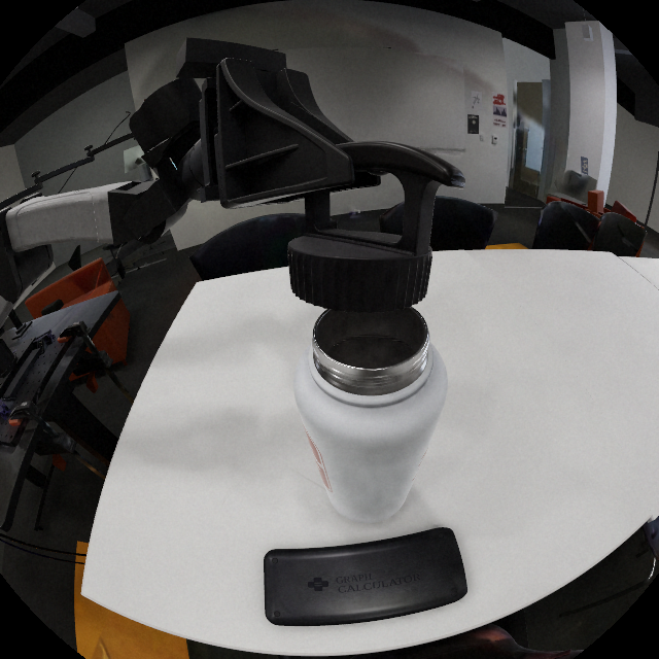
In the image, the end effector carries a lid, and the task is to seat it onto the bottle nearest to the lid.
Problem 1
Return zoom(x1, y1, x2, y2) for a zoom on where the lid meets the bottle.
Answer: zoom(200, 130, 520, 450)
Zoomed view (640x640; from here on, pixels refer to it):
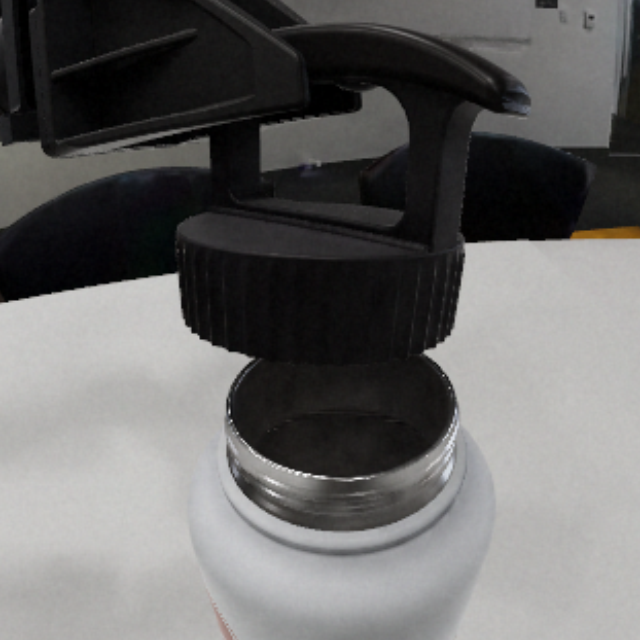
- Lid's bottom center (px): (318, 309)
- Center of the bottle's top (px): (341, 393)
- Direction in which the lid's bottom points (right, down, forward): [0.01, 0.88, 0.48]
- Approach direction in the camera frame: [0.10, 0.77, 0.63]
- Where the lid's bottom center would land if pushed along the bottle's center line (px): (320, 358)
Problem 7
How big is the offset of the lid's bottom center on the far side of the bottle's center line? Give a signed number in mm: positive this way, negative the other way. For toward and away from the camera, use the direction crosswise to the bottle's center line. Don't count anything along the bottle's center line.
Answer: 15.1
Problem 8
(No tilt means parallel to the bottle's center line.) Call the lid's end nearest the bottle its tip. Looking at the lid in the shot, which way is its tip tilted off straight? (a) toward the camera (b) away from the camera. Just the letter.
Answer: a
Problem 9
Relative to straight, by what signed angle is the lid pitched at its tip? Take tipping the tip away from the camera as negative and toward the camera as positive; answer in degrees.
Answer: +11.3°
